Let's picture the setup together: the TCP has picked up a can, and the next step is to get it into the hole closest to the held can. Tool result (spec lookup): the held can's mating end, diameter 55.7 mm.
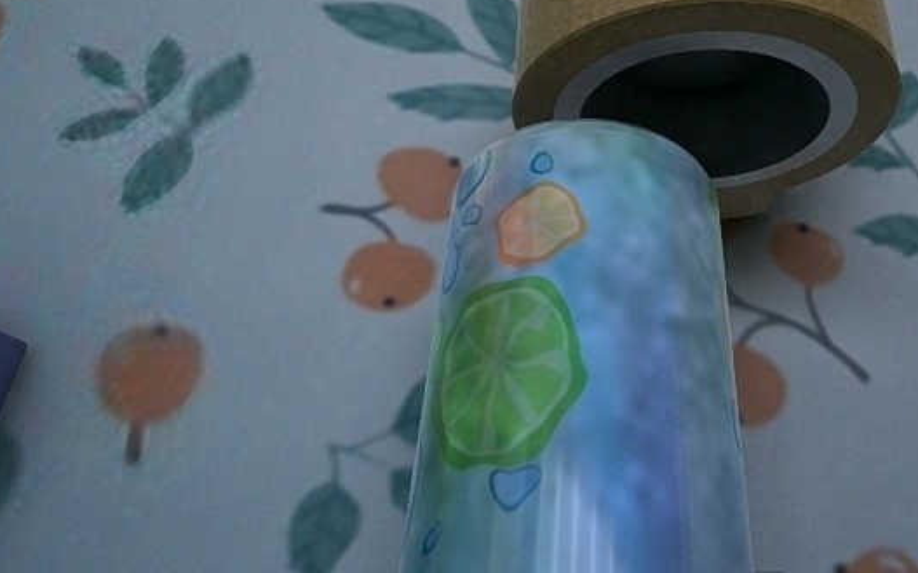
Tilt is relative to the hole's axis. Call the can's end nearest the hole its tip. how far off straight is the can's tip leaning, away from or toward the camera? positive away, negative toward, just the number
+8°
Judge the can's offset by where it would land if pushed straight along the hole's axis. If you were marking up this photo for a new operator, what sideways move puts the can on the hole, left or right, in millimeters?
Right, 26 mm
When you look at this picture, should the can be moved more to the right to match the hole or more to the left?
right
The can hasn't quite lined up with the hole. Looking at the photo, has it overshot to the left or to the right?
It has overshot to the left.
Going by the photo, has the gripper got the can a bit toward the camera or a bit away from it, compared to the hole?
A bit toward the camera, 3 mm.
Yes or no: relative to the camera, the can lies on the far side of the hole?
No
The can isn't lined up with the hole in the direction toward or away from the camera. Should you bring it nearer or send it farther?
Farther
